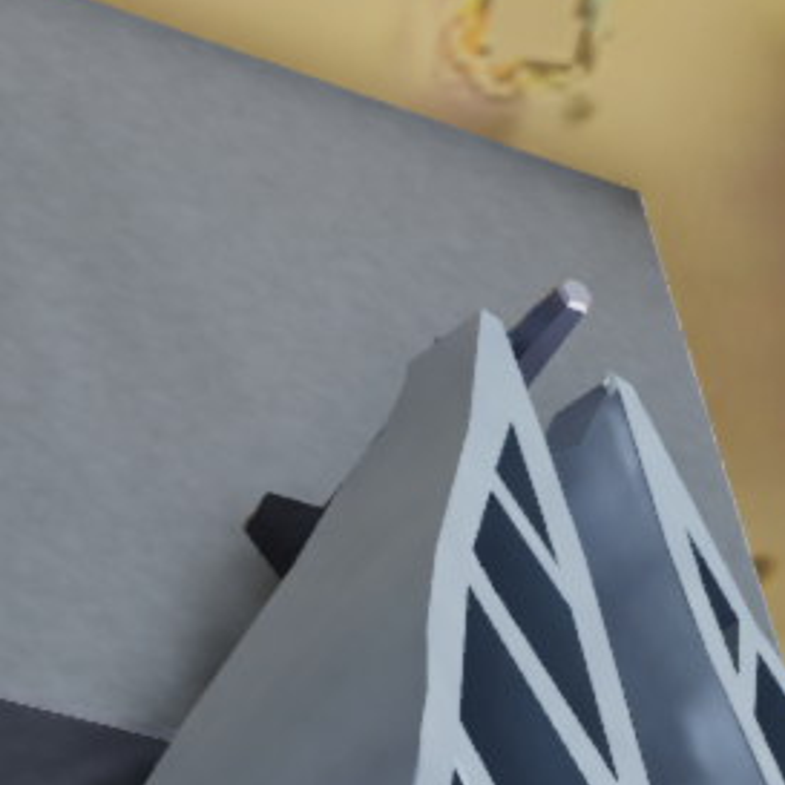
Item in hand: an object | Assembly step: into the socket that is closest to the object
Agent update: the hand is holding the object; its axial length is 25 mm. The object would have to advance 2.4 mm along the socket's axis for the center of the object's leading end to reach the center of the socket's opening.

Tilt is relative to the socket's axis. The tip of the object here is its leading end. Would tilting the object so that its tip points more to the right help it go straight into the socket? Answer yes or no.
yes

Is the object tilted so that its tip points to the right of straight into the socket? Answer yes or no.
no

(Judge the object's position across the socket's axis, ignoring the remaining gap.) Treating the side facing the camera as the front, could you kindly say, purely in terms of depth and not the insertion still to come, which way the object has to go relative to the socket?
Toward the back

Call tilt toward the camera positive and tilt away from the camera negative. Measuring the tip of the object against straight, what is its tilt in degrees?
-9°

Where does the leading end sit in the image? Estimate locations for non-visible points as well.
(349, 567)

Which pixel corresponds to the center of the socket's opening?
(307, 544)

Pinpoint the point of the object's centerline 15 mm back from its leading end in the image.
(477, 402)

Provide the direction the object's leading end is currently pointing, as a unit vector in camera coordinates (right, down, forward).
[-0.47, 0.60, 0.65]

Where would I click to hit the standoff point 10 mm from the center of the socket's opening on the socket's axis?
(388, 417)

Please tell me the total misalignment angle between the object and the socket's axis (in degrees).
10
